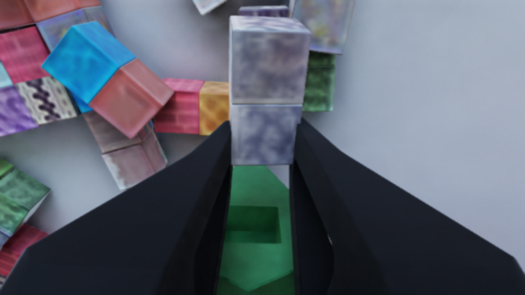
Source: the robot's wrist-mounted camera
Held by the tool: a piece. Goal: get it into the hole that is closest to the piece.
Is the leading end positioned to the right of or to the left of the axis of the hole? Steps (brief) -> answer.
Leading end at (260, 149), hole at (250, 223)
Gap along the axis ≈ 30.2 mm
Pushed straight in, it lands at (256, 224)
Its miss has a component of 6.3 px right
Scale that way ≈ 2.73 px/mm
Offset = 6.3 / 2.73 = 2.3 mm
Final answer: Right
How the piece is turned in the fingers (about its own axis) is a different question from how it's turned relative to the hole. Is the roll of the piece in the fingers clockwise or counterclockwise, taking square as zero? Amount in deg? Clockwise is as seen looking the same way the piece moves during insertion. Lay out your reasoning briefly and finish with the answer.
Across its leading end, its midline runs from (229, 149) to (290, 149)
Square in the fingers, that would run from (229, 148) to (290, 151)
So it's rolled about 7° counterclockwise
Final answer: Counterclockwise, 7°
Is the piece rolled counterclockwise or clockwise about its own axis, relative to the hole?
Counterclockwise
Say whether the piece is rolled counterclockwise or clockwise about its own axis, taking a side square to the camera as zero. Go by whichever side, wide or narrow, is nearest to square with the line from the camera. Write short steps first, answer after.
Across its leading end, its midline runs from (229, 149) to (290, 149)
Square to the camera, that would run from (229, 147) to (290, 151)
So it's rolled about 8° counterclockwise
Final answer: Counterclockwise
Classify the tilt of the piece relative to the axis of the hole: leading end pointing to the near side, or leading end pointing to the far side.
Far side
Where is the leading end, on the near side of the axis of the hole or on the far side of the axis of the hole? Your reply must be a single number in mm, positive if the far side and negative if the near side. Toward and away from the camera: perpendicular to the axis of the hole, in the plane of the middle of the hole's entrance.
-0.5
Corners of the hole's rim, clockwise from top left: (222, 205), (277, 206), (281, 243), (217, 242)
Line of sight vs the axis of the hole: 53°
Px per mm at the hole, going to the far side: 1.7
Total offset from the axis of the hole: 2.3 mm
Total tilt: 5°
